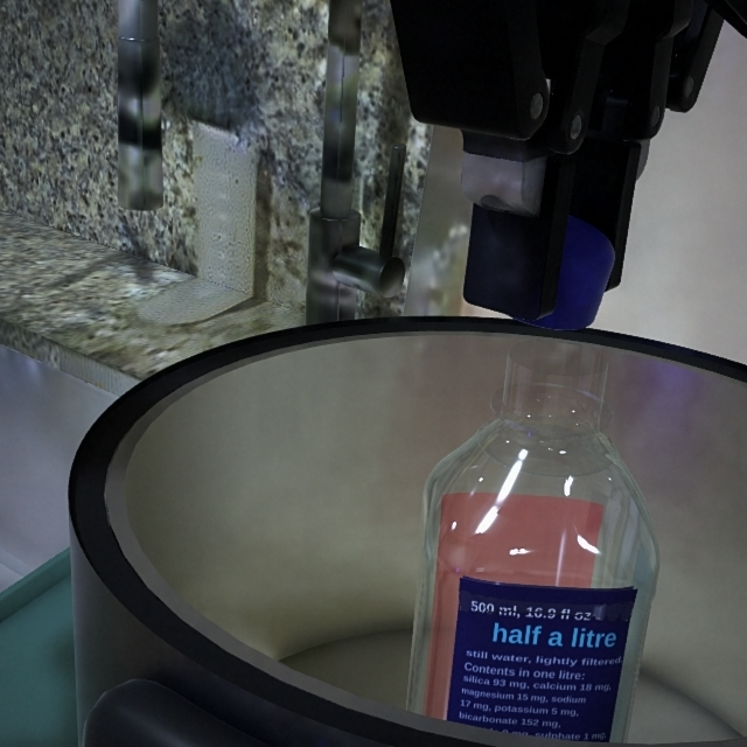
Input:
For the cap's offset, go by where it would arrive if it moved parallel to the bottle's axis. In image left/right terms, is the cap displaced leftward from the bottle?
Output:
Yes

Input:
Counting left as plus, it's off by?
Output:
7.5 mm

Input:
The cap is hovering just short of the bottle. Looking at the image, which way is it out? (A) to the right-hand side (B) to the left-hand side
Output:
B

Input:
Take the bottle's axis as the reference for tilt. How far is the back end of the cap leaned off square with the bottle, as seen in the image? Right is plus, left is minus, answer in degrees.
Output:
11°

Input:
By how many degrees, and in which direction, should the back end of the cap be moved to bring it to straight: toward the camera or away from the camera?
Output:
5°, away from the camera

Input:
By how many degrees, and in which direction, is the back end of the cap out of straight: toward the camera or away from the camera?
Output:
5°, toward the camera
